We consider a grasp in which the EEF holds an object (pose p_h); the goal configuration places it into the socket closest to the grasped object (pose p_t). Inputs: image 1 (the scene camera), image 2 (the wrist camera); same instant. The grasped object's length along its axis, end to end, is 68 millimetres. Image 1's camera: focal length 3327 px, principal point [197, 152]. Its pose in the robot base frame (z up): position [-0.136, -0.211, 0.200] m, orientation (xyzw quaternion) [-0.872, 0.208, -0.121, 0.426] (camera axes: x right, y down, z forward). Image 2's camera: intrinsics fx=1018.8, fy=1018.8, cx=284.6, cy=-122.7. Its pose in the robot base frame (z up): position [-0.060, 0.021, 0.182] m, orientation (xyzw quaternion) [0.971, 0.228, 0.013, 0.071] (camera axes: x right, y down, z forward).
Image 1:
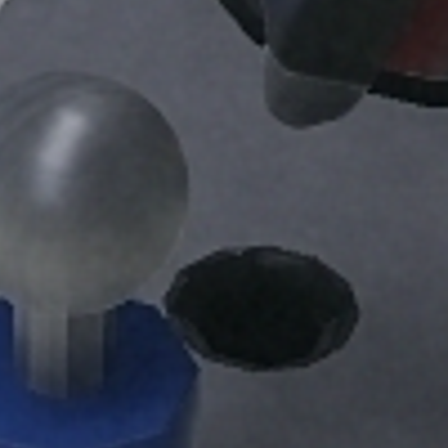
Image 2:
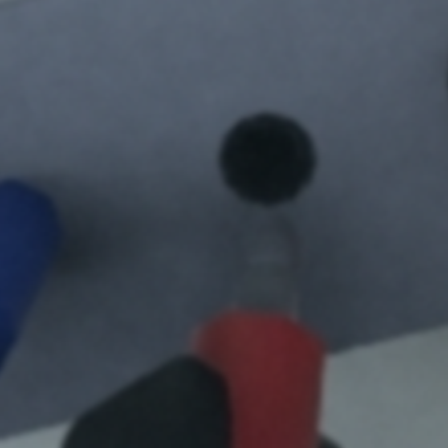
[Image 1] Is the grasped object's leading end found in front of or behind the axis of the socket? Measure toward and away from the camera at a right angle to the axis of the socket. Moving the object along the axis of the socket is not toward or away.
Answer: Behind
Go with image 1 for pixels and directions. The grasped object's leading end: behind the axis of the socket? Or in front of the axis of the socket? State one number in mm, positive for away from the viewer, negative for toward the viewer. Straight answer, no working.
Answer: 1.1
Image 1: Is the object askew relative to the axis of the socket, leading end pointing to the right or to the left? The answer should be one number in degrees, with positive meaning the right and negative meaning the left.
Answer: -19
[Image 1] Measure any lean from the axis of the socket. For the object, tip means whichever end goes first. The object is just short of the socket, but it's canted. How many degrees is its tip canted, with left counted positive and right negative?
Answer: +19°
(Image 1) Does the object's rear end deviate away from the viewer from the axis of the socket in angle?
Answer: No
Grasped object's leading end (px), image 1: [292, 100]
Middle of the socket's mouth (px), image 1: [261, 307]
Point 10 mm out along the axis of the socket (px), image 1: [267, 207]
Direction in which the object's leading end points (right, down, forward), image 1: [-0.34, 0.48, 0.81]
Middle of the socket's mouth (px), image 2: [267, 159]
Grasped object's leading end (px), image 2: [276, 222]
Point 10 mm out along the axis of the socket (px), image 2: [265, 188]
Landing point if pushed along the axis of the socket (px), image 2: [278, 162]
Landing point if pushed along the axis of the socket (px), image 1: [280, 299]
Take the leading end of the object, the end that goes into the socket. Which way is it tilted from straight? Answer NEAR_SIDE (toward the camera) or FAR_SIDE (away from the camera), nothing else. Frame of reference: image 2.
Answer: NEAR_SIDE
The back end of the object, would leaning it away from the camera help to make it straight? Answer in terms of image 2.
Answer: No
